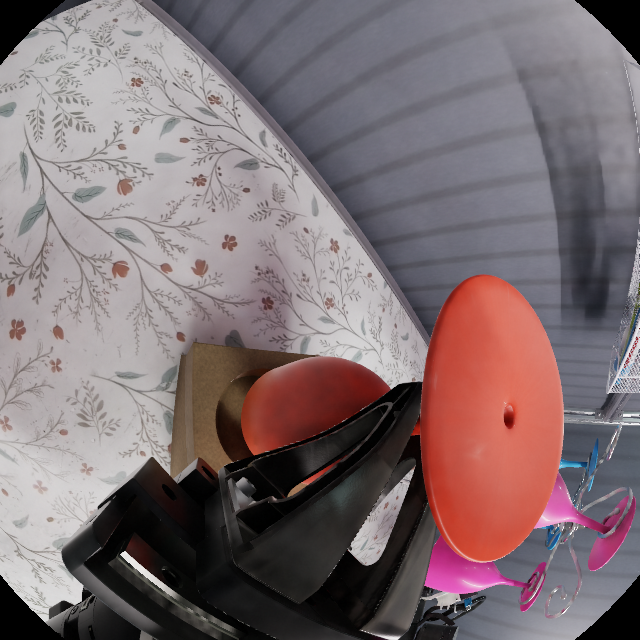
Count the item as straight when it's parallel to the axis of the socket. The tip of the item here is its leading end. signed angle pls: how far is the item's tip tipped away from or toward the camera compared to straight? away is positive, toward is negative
+13°

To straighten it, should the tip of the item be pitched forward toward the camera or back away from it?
The tip should be pitched forward toward the camera.

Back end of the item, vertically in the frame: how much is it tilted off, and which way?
6°, down

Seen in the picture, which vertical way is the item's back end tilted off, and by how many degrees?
Down, 6°

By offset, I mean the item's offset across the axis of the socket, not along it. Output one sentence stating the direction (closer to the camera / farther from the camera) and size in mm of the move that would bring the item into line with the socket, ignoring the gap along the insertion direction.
Move it 15 mm closer to the camera.
